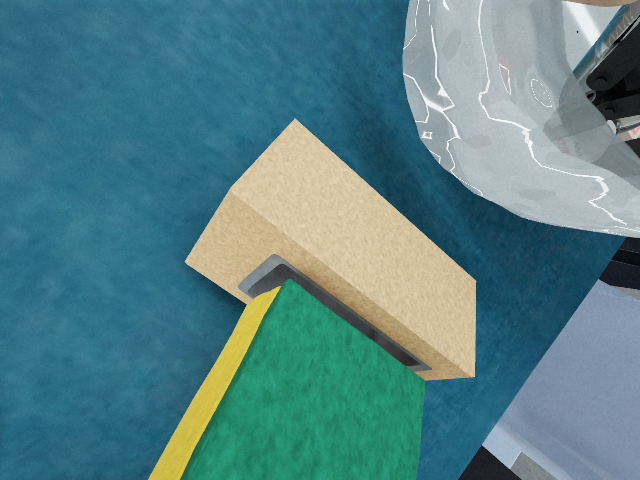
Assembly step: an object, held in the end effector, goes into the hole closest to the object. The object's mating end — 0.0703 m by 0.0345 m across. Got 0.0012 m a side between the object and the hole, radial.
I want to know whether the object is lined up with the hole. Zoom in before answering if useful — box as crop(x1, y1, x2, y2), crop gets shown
crop(190, 130, 540, 480)
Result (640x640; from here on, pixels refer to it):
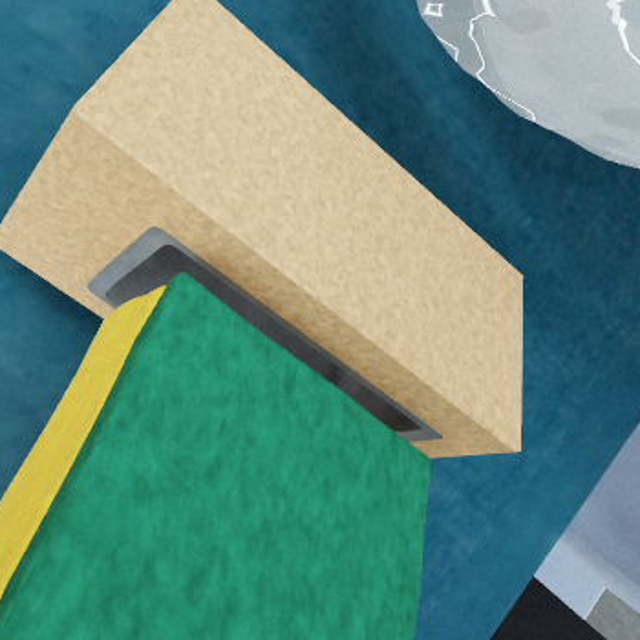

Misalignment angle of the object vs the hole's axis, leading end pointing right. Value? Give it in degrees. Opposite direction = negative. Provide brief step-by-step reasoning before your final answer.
Leading end at (266, 379)
30 mm back along its center line: (217, 528)
If it were straight, that would be at (215, 527)
The difference has a component of 2.0 px right
At about 5.58 px/mm, that's 2.0 / 5.58 = 0.4 mm
Its tail end leans asin(0.4 / 30) = 1° that way, so its leading end points left
So: -1

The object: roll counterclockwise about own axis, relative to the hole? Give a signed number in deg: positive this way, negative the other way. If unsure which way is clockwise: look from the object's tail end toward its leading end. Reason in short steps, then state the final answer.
Across its leading end, its midline runs from (142, 289) to (372, 456)
Matched to the hole, that would run from (138, 291) to (377, 456)
So it's rolled about 3° clockwise
So: -3

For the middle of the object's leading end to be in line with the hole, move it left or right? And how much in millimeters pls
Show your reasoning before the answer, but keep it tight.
Leading end at (266, 379), hole at (255, 359)
Gap along the axis ≈ 6.5 mm
Pushed straight in, it lands at (275, 353)
Its miss has a component of 16.8 px right
Scale that way ≈ 4.4 px/mm
Offset = 16.8 / 4.4 = 3.8 mm
So: 3.8 mm left

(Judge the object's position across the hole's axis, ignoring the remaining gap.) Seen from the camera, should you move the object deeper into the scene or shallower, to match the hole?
Deeper

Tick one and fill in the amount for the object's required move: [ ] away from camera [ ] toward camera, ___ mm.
Away from camera, 6.3 mm

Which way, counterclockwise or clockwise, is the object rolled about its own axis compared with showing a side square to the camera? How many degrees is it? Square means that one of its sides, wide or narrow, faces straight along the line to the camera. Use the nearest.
33° clockwise

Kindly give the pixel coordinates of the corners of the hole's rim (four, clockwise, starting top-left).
(99, 294), (169, 241), (424, 429), (316, 442)

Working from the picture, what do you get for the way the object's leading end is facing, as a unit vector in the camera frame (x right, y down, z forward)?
[0.33, -0.69, 0.64]

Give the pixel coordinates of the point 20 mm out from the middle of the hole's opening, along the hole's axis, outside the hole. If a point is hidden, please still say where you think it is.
(225, 442)

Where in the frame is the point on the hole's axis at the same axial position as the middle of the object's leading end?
(246, 384)

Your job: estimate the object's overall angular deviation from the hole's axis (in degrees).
1

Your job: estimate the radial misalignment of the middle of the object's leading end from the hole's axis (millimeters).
7.4
